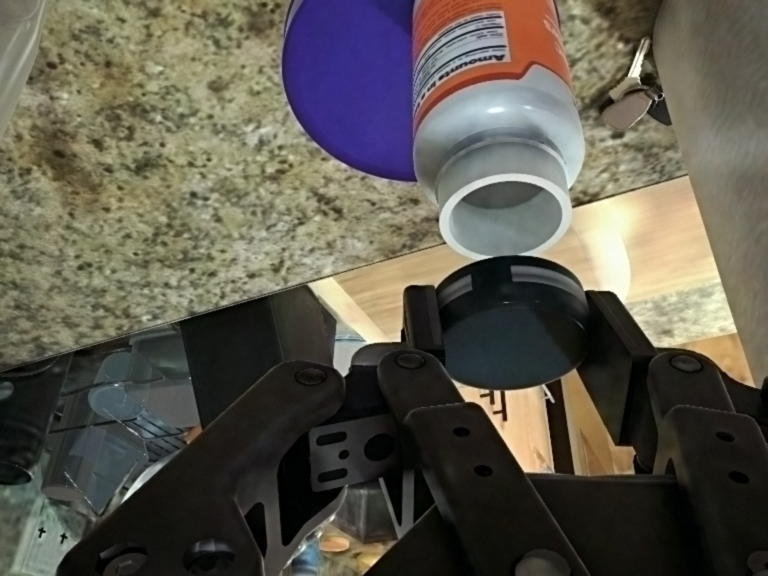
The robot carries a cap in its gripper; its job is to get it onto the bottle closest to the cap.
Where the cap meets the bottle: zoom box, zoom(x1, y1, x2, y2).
zoom(330, 100, 640, 410)
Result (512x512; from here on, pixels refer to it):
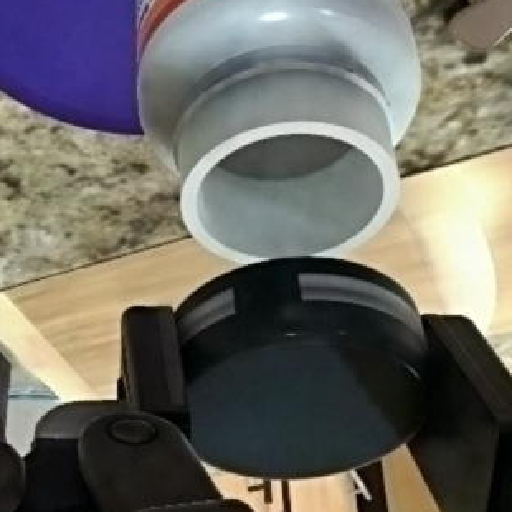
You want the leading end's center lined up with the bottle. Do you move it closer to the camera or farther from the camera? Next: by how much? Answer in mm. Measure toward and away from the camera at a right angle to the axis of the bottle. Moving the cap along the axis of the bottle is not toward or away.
Farther, 0.5 mm
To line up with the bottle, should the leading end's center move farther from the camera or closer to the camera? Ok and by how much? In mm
Farther, 0.5 mm
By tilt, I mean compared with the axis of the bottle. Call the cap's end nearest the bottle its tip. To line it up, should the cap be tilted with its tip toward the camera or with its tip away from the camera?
Tilt it 2° with its tip toward the camera.
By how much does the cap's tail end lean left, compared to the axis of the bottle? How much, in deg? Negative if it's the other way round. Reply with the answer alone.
-1
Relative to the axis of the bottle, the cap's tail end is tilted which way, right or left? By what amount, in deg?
Right, 1 deg
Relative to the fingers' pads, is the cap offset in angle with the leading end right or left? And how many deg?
0 deg
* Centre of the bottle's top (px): [288, 200]
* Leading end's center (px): [289, 339]
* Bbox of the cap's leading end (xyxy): [162, 254, 419, 410]
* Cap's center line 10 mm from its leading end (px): [296, 393]
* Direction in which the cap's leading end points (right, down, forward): [0.01, -0.78, 0.63]
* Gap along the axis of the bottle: 28.4 mm
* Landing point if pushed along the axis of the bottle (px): [275, 200]
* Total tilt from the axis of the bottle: 3 deg
